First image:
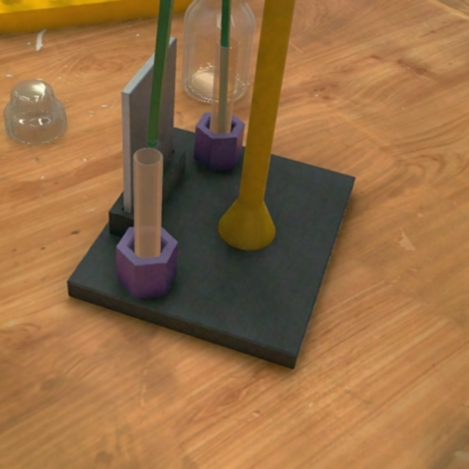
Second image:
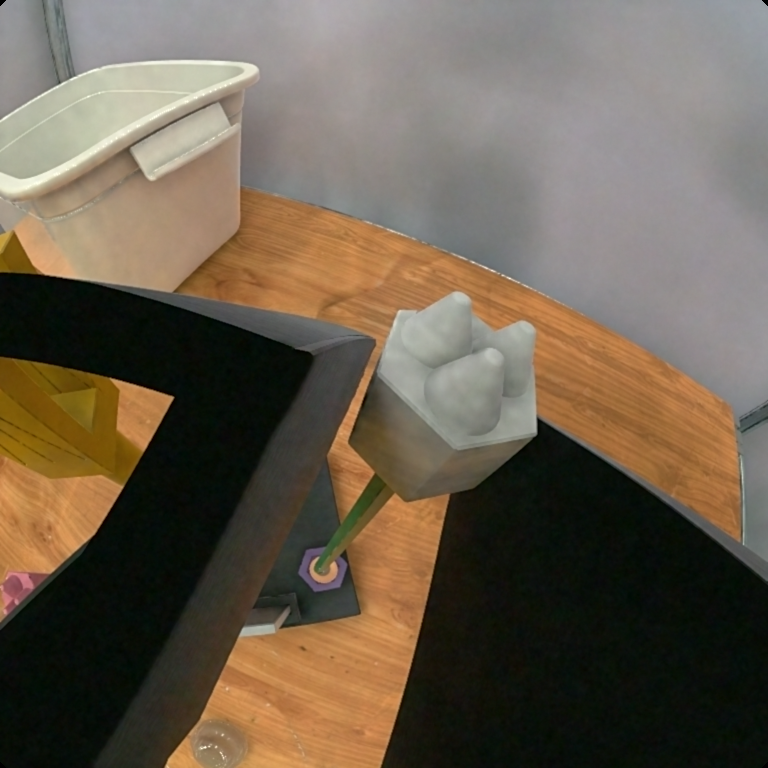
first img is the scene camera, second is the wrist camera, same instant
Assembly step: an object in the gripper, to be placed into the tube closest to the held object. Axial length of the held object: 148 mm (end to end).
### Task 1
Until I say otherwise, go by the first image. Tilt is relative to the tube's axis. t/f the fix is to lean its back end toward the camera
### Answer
false
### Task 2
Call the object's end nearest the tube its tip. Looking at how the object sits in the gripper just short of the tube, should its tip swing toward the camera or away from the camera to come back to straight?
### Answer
Its tip should swing 11° toward the camera.
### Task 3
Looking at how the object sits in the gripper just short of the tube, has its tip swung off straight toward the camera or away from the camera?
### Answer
Its tip has swung 11° away from the camera.
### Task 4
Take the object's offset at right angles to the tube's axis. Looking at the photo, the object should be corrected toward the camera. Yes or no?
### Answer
Yes
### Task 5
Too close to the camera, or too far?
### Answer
Too far.
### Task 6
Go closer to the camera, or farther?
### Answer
Closer.
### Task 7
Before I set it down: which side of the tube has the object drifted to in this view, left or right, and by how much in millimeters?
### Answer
Right, 1.4 millimeters
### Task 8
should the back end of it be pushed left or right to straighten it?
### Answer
left
